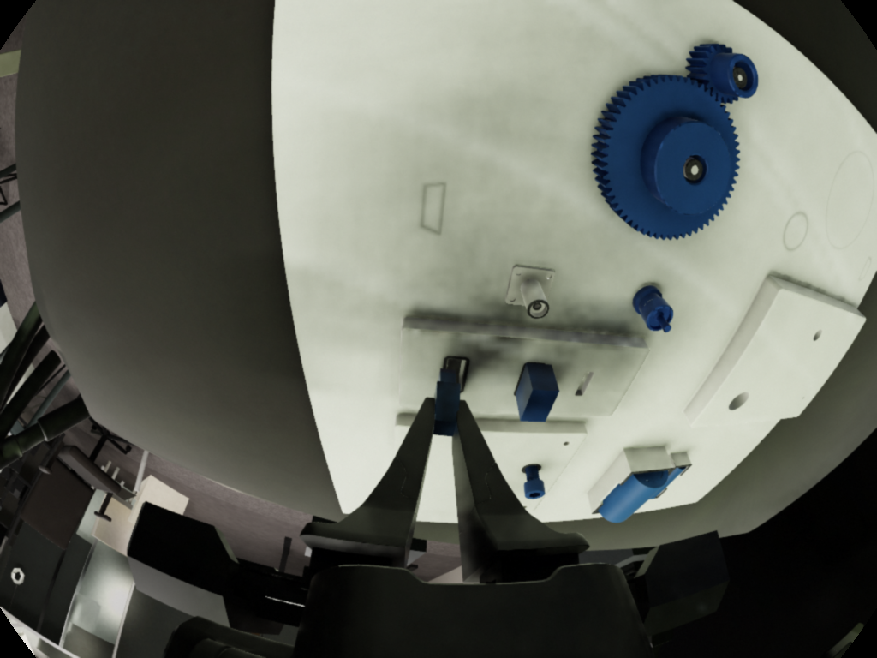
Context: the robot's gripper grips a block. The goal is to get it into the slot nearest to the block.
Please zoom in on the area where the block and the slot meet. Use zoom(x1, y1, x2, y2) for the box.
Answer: zoom(400, 340, 510, 450)
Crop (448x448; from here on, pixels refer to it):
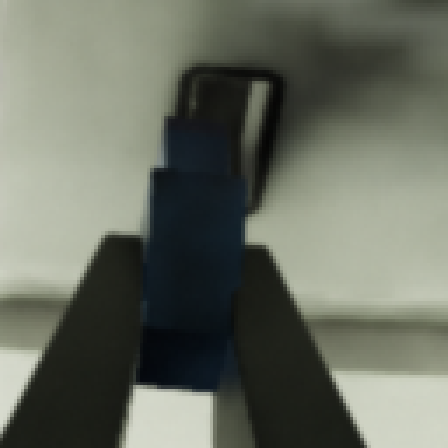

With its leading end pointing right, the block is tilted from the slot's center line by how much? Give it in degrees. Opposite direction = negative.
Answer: 0

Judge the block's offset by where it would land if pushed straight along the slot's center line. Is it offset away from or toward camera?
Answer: Away

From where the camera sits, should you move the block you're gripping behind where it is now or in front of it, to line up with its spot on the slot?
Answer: In front

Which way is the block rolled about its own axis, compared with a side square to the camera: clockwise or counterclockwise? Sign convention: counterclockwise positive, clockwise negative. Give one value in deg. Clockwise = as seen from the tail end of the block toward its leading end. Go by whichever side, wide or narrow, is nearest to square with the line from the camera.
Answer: -9

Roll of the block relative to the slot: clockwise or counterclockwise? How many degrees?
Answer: Clockwise, 3°
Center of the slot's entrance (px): (222, 145)
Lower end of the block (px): (183, 178)
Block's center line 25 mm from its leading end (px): (183, 355)
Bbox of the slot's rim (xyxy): [179, 77, 269, 206]
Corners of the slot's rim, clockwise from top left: (198, 77), (269, 83), (244, 206), (179, 202)
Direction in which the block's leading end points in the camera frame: [0.01, -0.59, 0.81]
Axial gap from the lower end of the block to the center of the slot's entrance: 2.1 mm
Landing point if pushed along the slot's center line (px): (183, 164)
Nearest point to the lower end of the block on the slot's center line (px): (222, 158)
